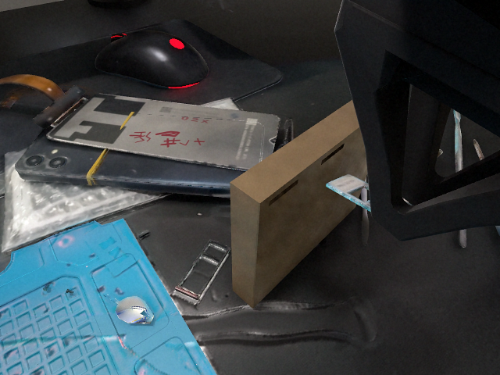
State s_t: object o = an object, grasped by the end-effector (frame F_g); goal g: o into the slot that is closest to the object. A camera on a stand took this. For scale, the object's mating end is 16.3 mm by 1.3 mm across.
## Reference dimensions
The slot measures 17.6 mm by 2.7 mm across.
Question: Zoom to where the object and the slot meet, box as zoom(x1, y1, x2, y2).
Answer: zoom(290, 130, 390, 230)
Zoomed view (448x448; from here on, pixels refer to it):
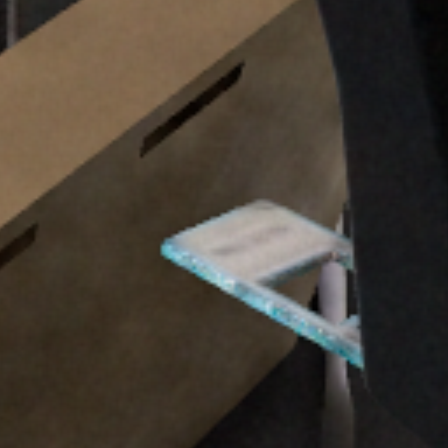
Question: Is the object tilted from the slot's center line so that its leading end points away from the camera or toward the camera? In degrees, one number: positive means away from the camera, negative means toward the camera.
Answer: 14
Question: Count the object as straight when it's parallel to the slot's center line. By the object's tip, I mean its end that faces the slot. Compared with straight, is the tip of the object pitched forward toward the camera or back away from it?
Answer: The tip is pitched back away from the camera.
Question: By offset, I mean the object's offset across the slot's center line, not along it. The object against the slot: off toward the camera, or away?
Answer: away
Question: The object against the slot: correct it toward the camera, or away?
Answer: toward the camera
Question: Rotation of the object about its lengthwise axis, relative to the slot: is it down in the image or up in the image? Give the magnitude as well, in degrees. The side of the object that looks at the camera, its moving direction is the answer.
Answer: 10 deg up
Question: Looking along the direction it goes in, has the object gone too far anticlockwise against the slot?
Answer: No
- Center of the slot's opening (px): (193, 108)
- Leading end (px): (211, 222)
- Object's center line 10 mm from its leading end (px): (292, 266)
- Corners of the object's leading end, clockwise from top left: (157, 238), (263, 196), (261, 207), (155, 250)
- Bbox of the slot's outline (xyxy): [138, 59, 244, 159]
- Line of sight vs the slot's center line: 70 deg
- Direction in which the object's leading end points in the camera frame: [-0.60, -0.43, 0.68]
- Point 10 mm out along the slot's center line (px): (280, 155)
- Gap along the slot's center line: 0.69 cm
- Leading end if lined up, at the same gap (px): (253, 140)
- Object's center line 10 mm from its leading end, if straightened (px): (298, 273)
